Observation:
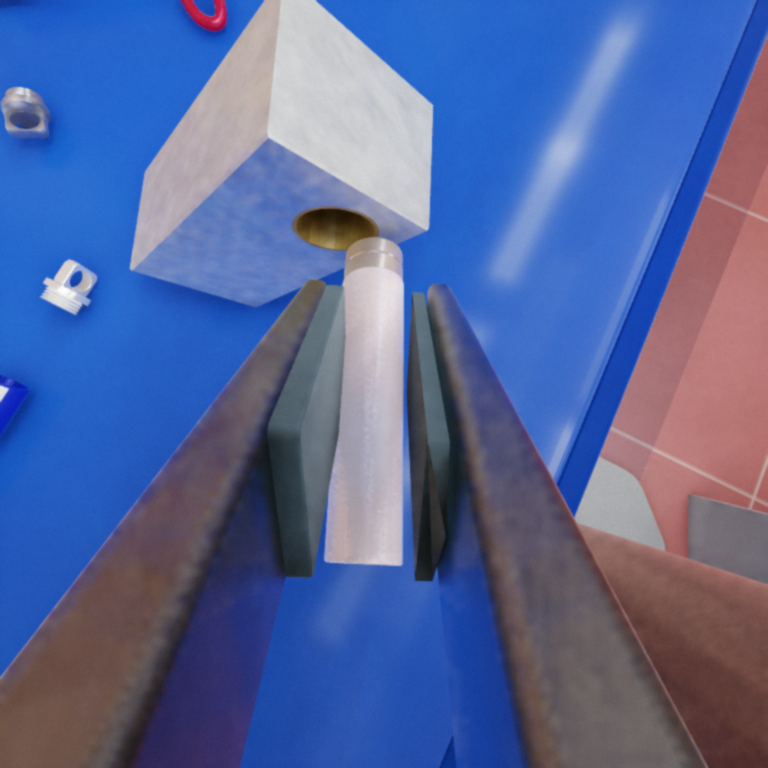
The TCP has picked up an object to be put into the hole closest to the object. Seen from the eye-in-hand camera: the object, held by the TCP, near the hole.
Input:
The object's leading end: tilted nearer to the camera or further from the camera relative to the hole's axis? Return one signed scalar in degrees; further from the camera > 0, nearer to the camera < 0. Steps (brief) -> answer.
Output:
If it were straight, the object would be seen about 63° from end-on
It's seen about 51° from end-on
Its rear end leans 63 - 51 = 12° nearer to the camera, so its leading end points further from the camera
So: 12
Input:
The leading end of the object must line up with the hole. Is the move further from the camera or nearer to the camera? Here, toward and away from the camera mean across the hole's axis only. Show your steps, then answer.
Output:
Leading end at (374, 251), hole at (335, 230)
Gap along the axis ≈ 2.7 mm
Pushed straight in, it lands at (375, 239)
Its miss has a component of 5.3 px further from the camera
Scale that way ≈ 2.37 px/mm
Offset = 5.3 / 2.37 = 2.2 mm
So: nearer
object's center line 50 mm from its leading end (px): (358, 490)
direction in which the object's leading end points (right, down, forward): [0.04, -0.92, 0.39]
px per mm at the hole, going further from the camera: 2.5
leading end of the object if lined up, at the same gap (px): (334, 242)
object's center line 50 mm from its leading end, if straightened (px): (361, 493)
